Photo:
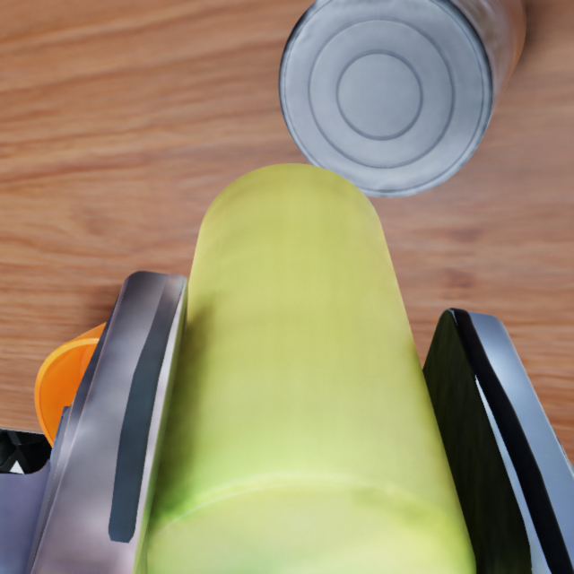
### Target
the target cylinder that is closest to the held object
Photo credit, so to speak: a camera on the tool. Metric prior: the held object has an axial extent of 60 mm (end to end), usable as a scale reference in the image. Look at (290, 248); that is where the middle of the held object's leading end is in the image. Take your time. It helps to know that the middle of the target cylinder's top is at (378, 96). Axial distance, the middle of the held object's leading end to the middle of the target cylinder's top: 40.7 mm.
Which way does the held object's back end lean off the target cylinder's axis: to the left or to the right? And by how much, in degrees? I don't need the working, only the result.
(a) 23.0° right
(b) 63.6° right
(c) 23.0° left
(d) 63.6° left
a

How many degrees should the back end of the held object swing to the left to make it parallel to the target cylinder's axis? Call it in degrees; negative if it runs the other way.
23.0

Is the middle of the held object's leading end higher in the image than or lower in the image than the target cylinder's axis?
lower

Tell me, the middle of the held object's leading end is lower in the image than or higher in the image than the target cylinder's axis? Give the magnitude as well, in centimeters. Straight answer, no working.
1.3 cm lower

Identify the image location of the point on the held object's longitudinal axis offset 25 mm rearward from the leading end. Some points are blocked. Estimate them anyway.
(294, 343)

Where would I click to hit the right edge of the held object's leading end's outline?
(382, 247)

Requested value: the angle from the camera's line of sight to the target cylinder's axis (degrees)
22.1

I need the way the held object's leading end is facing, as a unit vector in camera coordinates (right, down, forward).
[-0.01, -0.54, 0.84]

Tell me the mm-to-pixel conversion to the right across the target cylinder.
5.0

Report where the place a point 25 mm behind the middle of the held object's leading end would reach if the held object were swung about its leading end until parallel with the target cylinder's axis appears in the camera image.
(219, 335)

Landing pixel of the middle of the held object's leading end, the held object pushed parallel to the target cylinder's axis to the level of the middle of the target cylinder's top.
(364, 158)
